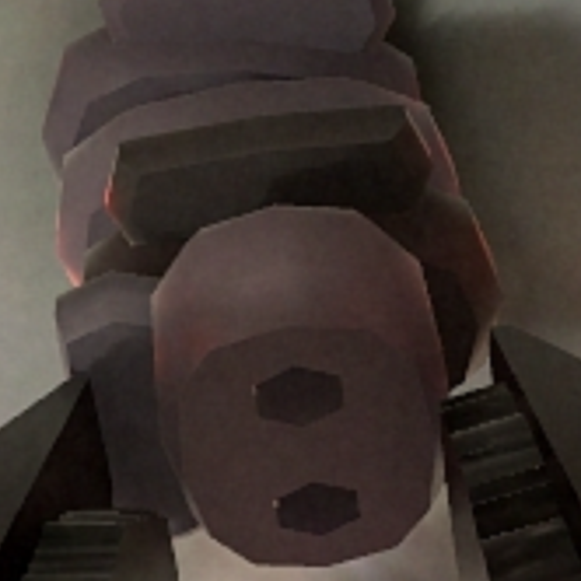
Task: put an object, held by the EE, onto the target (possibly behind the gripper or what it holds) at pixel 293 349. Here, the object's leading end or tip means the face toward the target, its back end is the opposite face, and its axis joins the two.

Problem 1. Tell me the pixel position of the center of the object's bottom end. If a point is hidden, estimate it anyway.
(296, 335)
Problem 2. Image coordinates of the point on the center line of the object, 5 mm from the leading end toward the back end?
(304, 417)
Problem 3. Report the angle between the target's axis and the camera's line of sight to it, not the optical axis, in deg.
39 deg
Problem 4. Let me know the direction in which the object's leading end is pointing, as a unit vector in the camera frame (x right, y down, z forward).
[-0.07, -0.70, 0.71]
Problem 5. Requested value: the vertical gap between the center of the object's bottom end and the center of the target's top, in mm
2.6 mm
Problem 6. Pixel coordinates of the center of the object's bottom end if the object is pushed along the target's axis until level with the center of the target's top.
(292, 303)
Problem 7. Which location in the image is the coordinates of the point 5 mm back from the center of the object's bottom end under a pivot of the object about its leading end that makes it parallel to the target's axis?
(303, 401)
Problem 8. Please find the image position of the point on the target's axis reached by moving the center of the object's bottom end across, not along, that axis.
(296, 381)
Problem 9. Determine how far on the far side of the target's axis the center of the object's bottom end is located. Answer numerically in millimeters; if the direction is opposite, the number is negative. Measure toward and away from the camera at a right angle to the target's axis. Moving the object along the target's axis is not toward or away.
-2.9
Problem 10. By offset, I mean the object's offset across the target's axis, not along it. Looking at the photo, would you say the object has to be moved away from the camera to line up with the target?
Yes
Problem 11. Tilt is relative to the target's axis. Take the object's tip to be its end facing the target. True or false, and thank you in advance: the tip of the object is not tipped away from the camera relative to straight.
True
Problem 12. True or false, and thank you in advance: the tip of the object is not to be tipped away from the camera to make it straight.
False
